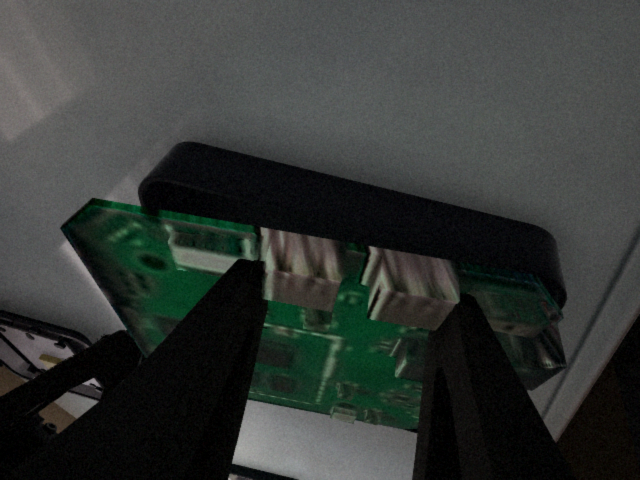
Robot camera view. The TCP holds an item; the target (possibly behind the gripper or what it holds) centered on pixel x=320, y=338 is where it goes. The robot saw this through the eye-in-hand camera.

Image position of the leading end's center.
(299, 349)

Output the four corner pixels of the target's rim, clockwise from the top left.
(134, 173), (577, 287), (432, 437), (193, 363)

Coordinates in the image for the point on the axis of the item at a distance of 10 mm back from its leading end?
(292, 384)

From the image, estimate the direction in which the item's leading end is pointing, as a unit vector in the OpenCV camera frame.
[0.16, -0.77, 0.62]

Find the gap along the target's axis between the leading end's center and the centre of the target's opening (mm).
14 mm

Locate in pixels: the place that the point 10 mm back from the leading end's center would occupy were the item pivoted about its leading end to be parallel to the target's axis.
(288, 382)

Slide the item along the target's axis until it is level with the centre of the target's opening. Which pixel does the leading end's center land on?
(312, 309)

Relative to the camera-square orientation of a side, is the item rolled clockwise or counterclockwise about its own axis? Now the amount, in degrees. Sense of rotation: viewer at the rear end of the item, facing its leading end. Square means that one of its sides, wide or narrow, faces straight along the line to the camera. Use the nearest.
Counterclockwise, 3°

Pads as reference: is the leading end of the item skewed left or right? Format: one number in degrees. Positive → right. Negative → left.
-1

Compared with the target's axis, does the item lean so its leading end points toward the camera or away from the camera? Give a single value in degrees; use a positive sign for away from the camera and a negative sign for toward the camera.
-4

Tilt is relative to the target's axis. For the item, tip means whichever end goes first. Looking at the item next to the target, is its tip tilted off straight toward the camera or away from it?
Its tip is tilted off toward the camera.

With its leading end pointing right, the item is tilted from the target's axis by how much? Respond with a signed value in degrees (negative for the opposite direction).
-6

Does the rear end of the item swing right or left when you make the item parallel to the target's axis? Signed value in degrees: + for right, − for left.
-6

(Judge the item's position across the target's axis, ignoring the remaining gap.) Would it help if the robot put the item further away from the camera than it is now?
Yes

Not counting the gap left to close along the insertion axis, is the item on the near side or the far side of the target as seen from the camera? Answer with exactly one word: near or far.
near

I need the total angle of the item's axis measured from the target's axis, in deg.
7°
